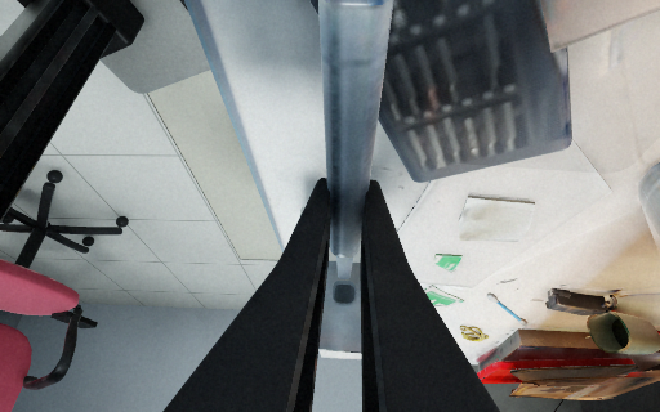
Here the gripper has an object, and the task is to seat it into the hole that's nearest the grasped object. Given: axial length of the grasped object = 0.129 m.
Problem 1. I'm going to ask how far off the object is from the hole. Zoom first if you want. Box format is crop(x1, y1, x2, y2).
crop(270, 220, 400, 350)
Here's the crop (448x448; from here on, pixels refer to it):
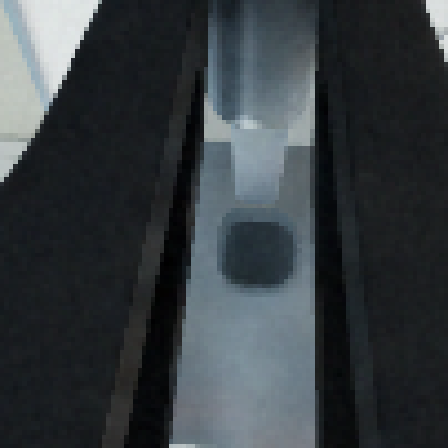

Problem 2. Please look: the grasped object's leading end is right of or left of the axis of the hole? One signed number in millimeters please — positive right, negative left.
+0.3
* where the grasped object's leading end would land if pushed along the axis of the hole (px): (258, 199)

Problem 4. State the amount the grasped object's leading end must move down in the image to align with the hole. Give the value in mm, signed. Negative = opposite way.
+6.0

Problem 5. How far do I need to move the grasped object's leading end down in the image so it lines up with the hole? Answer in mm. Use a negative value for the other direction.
+6.0
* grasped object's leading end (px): (257, 184)
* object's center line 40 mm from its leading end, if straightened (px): (252, 118)

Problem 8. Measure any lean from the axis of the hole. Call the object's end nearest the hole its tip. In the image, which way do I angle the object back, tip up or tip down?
Tip up
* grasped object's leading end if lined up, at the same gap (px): (255, 235)

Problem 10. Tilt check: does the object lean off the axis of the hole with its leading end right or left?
left

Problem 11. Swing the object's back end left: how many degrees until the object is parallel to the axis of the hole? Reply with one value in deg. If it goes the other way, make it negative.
+1.6
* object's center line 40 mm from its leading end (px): (263, 50)
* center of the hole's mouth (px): (256, 247)
